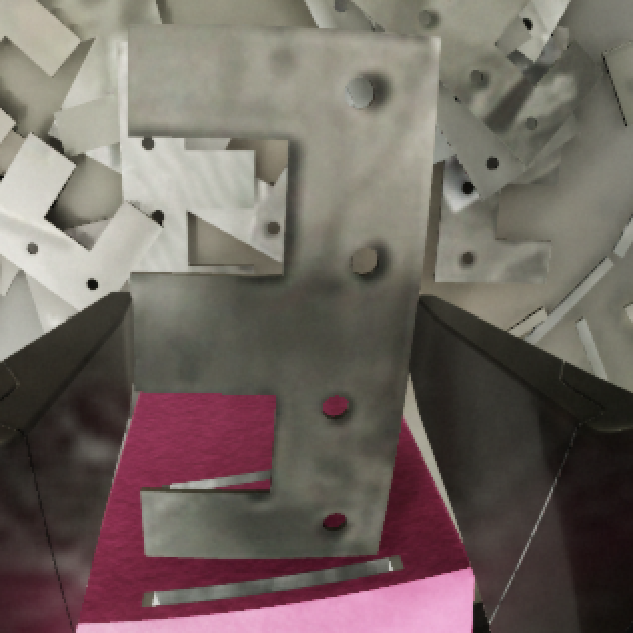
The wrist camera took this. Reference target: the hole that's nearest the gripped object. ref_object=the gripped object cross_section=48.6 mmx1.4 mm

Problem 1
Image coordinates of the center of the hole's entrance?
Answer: (270, 585)

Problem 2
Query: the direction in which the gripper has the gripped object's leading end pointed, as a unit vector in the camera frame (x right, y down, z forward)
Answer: [-0.02, 0.96, 0.29]

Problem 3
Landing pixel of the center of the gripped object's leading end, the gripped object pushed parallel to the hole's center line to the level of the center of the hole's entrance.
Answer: (268, 580)

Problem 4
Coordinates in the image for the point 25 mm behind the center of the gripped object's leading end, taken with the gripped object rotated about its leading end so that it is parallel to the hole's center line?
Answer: (240, 461)

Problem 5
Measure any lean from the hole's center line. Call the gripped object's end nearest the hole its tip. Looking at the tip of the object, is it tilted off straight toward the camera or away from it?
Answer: Away

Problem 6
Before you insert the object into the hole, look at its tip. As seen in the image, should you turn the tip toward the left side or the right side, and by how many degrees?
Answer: The right side, 12 degrees

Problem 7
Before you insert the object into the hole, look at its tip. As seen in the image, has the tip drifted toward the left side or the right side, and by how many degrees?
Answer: The left side, 12 degrees

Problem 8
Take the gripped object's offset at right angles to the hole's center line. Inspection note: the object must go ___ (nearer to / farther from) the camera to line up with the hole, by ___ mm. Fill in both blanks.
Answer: Nearer to, 1.6 mm

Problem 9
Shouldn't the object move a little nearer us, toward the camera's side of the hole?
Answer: Yes

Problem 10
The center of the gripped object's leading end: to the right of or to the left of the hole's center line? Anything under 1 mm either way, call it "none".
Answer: none
